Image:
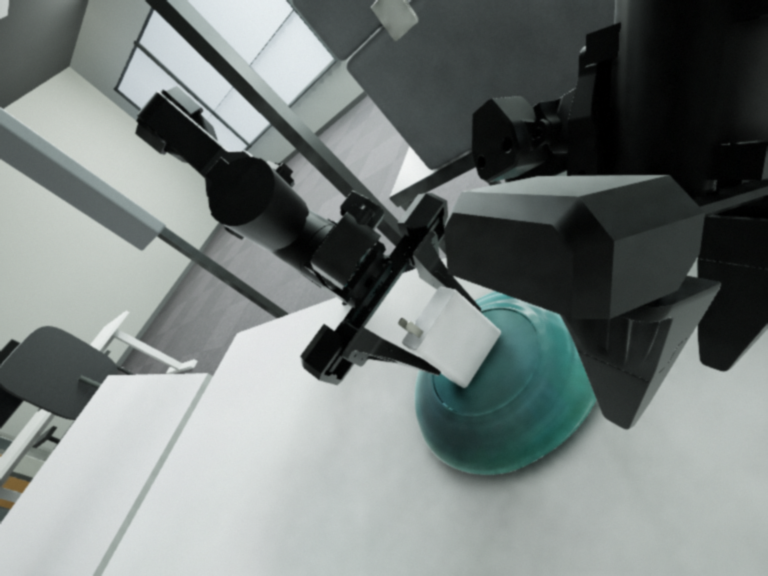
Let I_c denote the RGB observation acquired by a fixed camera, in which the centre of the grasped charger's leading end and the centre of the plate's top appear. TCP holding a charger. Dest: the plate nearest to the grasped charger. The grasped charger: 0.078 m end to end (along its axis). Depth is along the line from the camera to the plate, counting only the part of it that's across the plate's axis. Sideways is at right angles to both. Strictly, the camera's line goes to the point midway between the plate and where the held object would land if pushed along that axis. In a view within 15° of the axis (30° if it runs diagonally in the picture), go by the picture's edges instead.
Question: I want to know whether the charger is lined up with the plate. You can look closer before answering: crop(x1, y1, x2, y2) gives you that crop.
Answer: crop(350, 220, 590, 460)
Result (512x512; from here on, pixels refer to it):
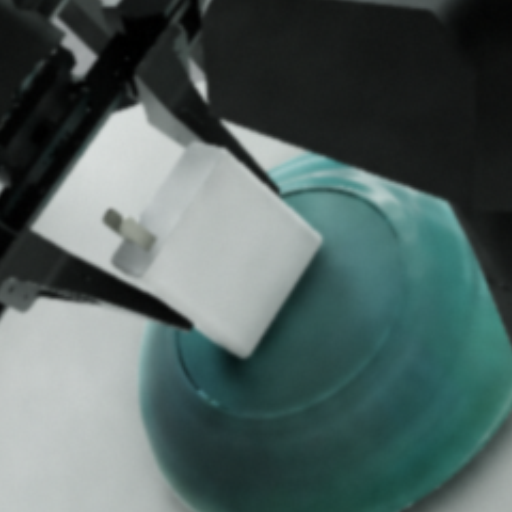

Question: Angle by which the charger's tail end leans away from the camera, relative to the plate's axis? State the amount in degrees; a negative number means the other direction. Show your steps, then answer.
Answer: If it were straight, the charger would be seen about 45° from end-on
It's seen about 50° from end-on
Its tail end leans 50 - 45 = 5° away from the camera, so its leading end points toward the camera
Answer: 5

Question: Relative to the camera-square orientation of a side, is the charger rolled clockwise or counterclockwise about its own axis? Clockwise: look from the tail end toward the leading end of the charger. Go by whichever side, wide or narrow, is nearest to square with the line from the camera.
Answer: counterclockwise

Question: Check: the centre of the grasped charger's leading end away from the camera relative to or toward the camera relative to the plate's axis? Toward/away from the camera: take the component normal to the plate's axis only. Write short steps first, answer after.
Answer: Leading end at [266, 289], plate at [279, 297]
Gap along the axis ≈ 1.9 mm
Pushed straight on, it lands at [269, 292]
Its miss has a component of 10.8 px away from the camera
Scale that way ≈ 1.85 px/mm
Offset = 10.8 / 1.85 = 5.8 mm
Answer: away
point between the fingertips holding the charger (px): [238, 258]
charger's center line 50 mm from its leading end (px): [187, 223]
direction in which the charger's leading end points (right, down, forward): [0.71, 0.58, 0.41]
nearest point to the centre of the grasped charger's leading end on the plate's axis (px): [276, 295]
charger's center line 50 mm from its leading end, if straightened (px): [195, 224]
